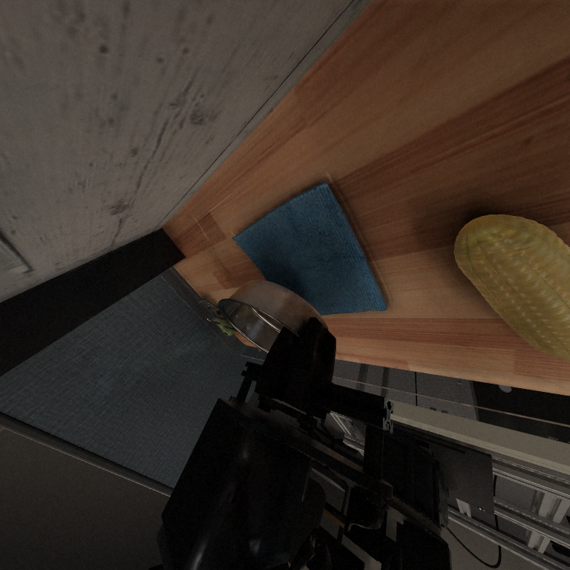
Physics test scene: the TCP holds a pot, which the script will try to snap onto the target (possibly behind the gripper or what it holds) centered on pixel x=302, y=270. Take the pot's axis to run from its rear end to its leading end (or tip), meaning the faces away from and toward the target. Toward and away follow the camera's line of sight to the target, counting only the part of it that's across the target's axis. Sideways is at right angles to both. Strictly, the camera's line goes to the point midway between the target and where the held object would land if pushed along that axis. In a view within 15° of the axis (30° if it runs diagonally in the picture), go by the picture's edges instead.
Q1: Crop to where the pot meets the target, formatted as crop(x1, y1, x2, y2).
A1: crop(120, 50, 430, 360)
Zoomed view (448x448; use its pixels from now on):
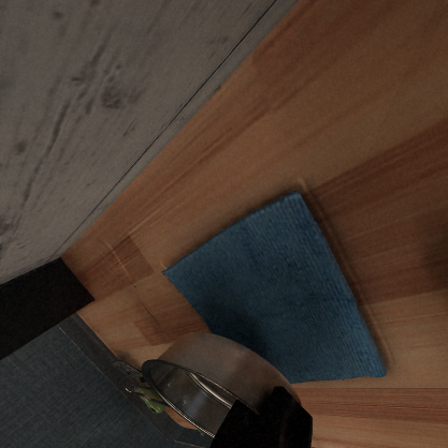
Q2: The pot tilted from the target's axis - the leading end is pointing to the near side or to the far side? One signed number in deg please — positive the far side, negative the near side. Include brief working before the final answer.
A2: If it were straight, the pot would be seen about 57° from end-on
It's seen about 66° from end-on
Its rear end leans 66 - 57 = 9° to the far side, so its leading end points to the near side
Final answer: -9
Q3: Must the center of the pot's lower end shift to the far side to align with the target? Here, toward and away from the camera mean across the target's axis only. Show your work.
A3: Leading end at (236, 379), target at (264, 319)
Gap along the axis ≈ 28.5 mm
Pushed straight on, it lands at (255, 351)
Its miss has a component of 31.8 px to the far side
Scale that way ≈ 1.03 px/mm
Offset = 31.8 / 1.03 = 30.9 mm
Final answer: No
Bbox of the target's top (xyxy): [161, 176, 389, 388]
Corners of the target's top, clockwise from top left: (161, 271), (294, 176), (389, 377), (249, 388)
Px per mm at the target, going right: 1.6
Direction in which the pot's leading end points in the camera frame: [0.49, -0.70, 0.52]
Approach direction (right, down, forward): [0.46, -0.62, 0.64]
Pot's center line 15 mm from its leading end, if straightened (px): (225, 397)
